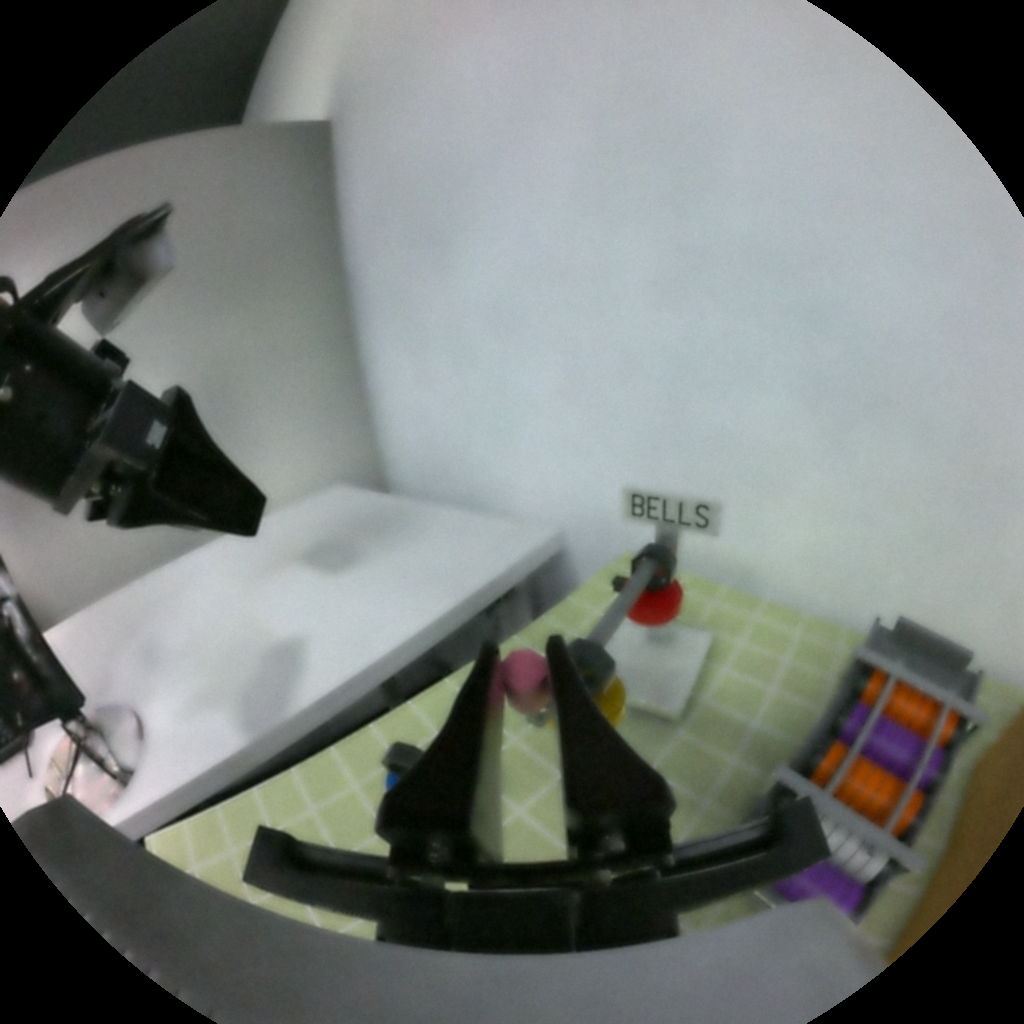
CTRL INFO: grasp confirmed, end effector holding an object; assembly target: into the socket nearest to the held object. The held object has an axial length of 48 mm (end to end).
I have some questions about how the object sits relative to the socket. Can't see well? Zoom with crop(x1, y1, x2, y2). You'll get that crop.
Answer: crop(460, 670, 570, 780)
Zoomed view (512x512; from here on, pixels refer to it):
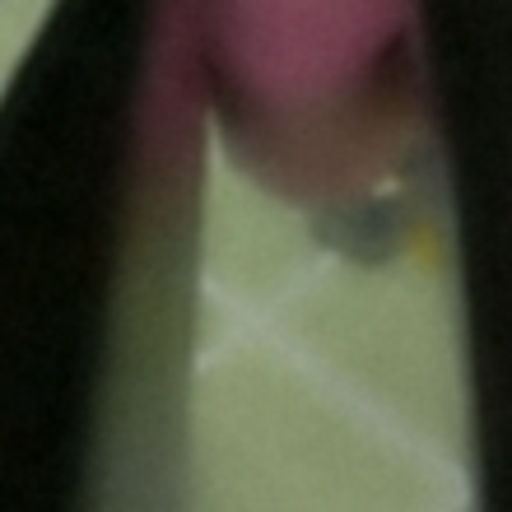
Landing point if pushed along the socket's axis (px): [339, 248]
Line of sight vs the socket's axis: 38°
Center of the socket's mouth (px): [381, 165]

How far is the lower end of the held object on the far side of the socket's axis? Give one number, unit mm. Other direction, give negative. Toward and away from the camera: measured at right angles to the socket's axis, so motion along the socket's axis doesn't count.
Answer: -9.2

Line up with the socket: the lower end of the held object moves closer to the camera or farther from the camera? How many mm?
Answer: Farther, 9.2 mm
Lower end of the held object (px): [336, 232]
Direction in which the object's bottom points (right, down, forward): [0.10, 0.77, 0.63]

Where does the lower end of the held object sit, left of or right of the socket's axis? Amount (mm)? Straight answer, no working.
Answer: Left, 5.0 mm

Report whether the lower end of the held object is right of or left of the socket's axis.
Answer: Left

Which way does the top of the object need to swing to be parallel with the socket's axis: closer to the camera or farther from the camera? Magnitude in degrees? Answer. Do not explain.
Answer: Farther, 15°

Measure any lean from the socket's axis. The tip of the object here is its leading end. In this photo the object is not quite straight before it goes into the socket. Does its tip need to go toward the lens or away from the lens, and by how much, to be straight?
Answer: Toward the lens, 15°
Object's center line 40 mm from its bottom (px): [303, 42]
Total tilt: 15°
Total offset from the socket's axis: 10.5 mm
